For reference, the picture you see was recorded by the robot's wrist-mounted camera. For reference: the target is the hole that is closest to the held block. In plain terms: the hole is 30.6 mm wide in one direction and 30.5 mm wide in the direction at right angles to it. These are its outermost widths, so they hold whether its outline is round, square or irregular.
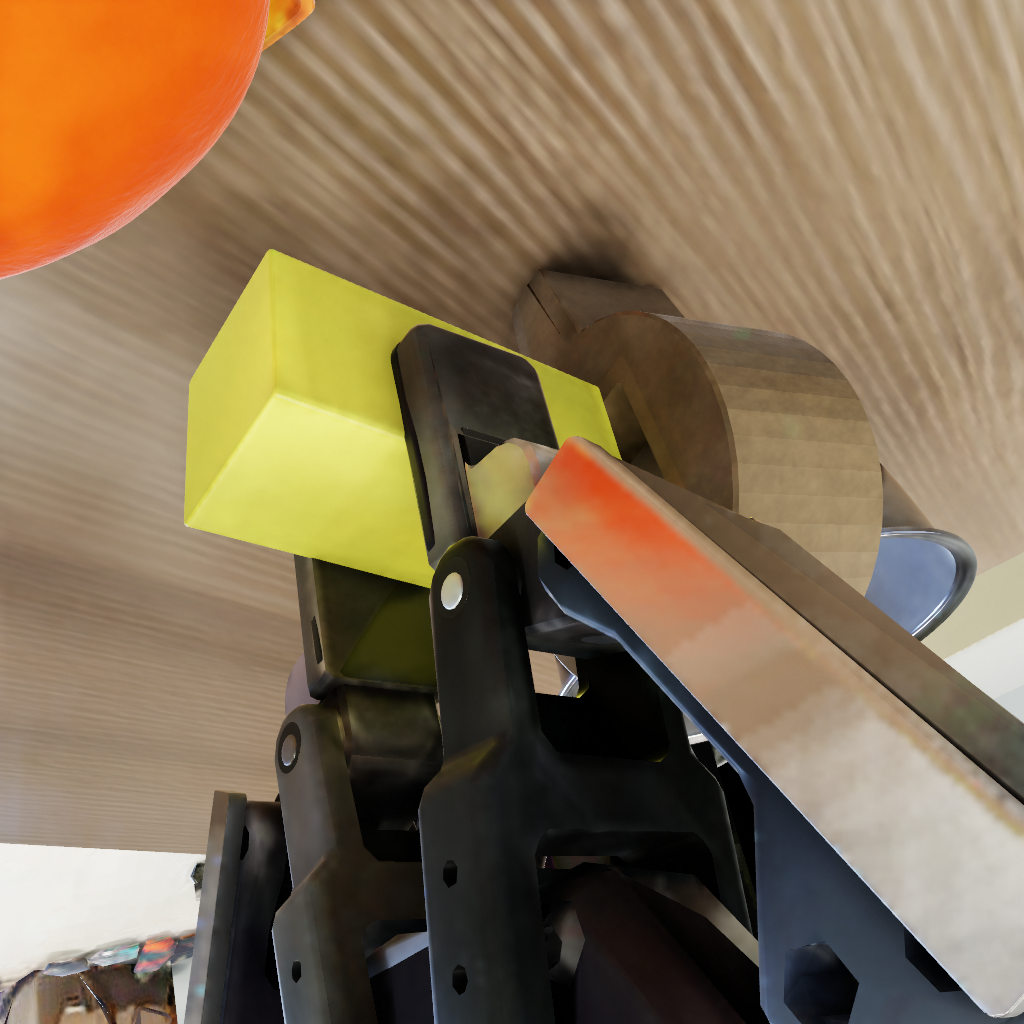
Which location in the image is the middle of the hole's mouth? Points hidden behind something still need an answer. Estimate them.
[605, 502]
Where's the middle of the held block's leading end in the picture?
[564, 500]
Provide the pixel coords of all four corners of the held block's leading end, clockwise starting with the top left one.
[599, 383], [642, 517], [529, 617], [501, 485]
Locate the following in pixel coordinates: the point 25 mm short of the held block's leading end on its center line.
[440, 459]
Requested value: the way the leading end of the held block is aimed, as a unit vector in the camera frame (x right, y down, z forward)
[0.80, 0.25, 0.54]
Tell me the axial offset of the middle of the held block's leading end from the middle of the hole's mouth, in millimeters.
8.9
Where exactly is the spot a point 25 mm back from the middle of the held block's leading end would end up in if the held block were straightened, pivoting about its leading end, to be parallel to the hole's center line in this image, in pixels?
[429, 495]
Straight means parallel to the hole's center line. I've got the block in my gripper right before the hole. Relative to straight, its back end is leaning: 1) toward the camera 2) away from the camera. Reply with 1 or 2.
1
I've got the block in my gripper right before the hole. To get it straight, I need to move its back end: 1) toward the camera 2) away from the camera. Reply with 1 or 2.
2
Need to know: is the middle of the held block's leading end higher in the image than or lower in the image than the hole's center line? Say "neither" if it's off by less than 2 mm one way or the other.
neither
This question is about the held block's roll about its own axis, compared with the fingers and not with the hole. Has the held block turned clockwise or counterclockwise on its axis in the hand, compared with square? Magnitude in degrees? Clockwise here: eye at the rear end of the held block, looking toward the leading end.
0.7° counterclockwise
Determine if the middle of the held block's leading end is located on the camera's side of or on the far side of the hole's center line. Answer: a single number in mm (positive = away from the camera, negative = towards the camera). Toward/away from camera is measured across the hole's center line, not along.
-0.6
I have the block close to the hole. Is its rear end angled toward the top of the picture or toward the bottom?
Top
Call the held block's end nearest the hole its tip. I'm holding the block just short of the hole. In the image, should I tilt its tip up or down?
Up
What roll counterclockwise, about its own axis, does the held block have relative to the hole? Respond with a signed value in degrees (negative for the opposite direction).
+1.2
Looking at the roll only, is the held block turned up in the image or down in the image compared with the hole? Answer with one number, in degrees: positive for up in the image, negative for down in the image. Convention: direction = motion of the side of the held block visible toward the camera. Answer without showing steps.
+1.2
